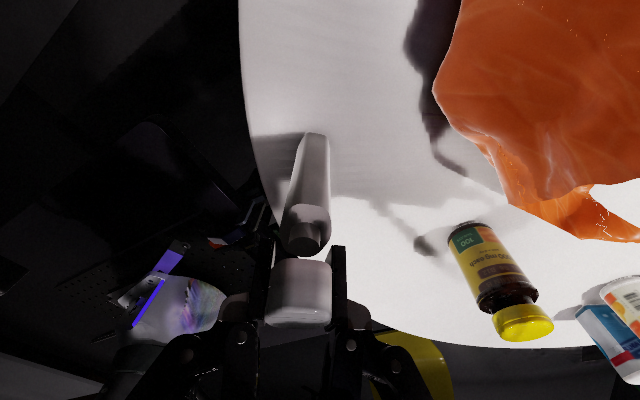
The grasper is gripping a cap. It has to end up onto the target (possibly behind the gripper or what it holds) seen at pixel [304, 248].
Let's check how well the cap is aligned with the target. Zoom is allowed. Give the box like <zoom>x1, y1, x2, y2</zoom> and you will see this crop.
<zoom>180, 170, 340, 330</zoom>
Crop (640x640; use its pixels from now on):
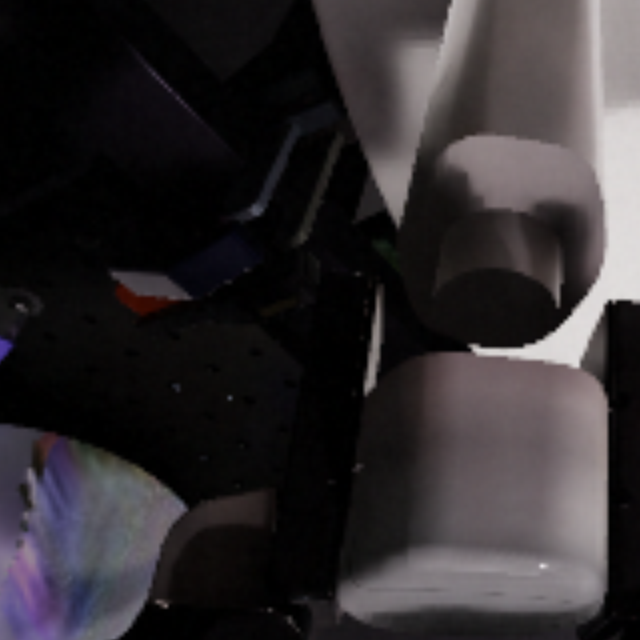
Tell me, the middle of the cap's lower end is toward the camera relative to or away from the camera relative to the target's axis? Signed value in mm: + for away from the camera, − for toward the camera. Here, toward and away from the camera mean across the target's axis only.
-1.8
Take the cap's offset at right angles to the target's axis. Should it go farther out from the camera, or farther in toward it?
Farther out from the camera, 1.8 mm.
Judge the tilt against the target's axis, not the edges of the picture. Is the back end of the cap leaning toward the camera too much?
No
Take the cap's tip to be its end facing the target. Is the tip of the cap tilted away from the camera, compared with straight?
No
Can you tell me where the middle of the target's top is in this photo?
(496, 312)
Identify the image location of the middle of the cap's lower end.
(482, 422)
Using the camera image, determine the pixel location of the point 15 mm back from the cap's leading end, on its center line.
(473, 550)
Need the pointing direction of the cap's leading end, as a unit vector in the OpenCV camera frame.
[0.03, -0.81, 0.58]
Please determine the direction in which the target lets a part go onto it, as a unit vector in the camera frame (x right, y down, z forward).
[0.02, -0.63, 0.77]
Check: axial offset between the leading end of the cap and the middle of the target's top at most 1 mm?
no
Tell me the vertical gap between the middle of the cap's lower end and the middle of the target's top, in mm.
19.0
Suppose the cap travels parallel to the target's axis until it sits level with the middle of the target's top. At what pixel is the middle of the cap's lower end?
(493, 303)
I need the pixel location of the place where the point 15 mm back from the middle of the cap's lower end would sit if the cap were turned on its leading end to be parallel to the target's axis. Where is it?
(472, 537)
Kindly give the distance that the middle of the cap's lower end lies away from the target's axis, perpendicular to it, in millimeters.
1.9
